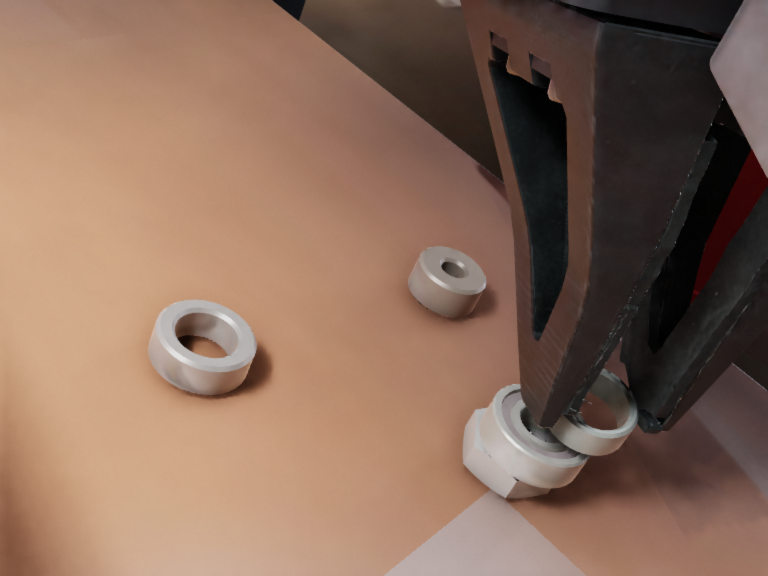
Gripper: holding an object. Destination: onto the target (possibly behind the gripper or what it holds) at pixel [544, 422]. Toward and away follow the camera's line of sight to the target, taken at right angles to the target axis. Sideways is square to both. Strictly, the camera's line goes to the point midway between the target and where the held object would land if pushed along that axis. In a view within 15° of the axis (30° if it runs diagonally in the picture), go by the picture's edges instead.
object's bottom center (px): (582, 419)
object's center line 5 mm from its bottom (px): (592, 404)
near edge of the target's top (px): (524, 451)
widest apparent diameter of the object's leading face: 92 px
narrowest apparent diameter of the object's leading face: 64 px
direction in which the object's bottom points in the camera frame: [-0.26, 0.66, 0.70]
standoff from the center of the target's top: 2.7 mm
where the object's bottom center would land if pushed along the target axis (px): (576, 428)
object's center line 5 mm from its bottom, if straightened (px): (594, 401)
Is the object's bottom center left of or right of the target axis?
right
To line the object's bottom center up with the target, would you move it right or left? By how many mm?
5.8 mm left
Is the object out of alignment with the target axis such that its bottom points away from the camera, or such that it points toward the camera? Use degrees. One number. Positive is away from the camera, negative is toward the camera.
10
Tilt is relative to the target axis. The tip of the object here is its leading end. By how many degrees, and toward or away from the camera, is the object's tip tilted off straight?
10 degrees, away from the camera.
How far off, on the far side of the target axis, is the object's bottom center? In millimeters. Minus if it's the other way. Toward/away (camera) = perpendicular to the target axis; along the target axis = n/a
4.0
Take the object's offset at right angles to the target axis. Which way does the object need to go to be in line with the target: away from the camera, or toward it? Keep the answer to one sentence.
It needs to go toward the camera.
